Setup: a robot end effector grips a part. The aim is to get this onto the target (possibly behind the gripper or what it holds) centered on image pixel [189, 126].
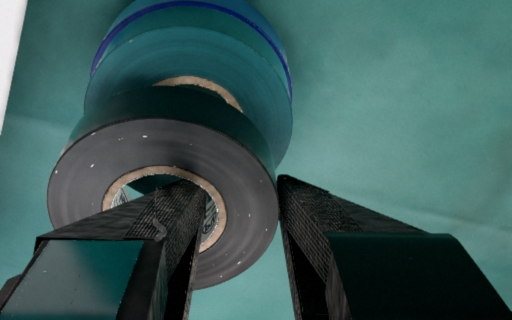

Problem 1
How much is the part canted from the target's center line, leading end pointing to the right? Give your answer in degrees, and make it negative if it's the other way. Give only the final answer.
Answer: -1
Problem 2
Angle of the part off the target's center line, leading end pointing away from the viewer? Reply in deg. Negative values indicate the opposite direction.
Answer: 0
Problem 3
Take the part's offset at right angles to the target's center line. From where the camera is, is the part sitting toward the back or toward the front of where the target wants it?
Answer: back
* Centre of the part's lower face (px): (171, 179)
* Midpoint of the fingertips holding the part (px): (242, 185)
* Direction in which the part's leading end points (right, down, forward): [-0.04, -0.57, 0.82]
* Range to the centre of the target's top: 17.2 cm
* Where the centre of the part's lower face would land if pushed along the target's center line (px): (174, 159)
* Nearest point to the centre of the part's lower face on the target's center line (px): (186, 145)
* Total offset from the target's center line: 14.9 mm
